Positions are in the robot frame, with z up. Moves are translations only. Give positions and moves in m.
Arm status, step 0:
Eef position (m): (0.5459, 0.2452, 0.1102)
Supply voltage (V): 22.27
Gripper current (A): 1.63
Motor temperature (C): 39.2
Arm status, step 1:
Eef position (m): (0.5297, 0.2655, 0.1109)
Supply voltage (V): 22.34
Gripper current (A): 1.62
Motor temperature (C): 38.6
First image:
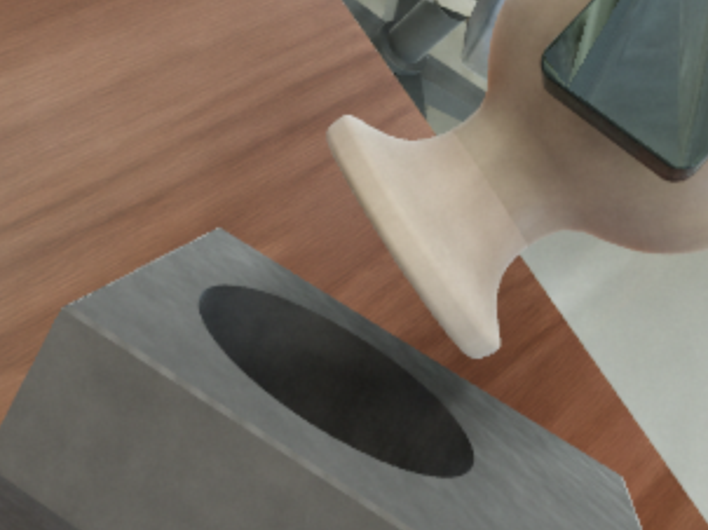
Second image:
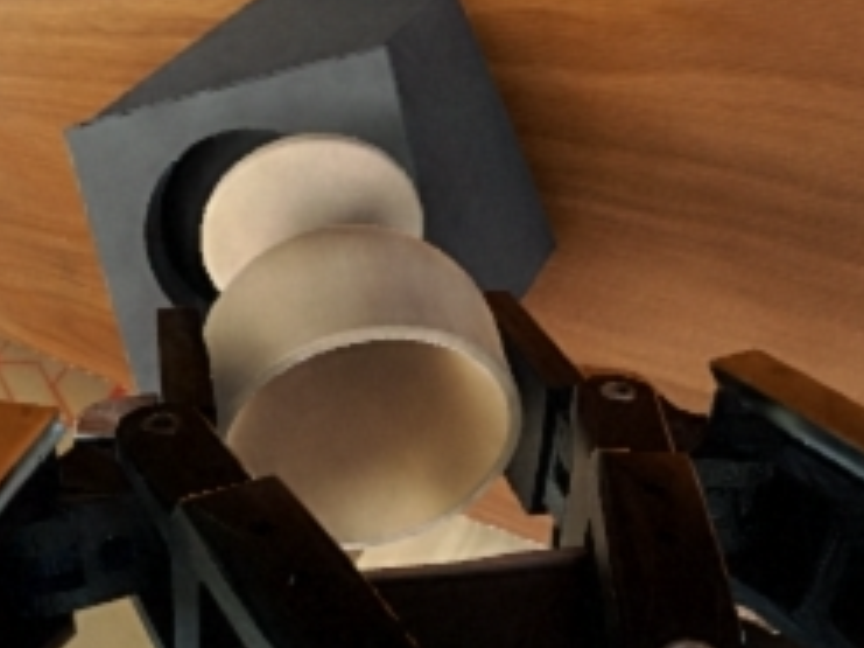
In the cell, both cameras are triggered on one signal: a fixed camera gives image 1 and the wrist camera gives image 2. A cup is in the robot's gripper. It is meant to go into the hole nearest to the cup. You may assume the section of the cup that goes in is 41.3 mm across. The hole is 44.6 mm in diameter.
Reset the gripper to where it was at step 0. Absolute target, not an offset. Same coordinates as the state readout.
(0.5459, 0.2452, 0.1102)
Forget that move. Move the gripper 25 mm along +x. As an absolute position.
(0.5547, 0.2655, 0.1109)
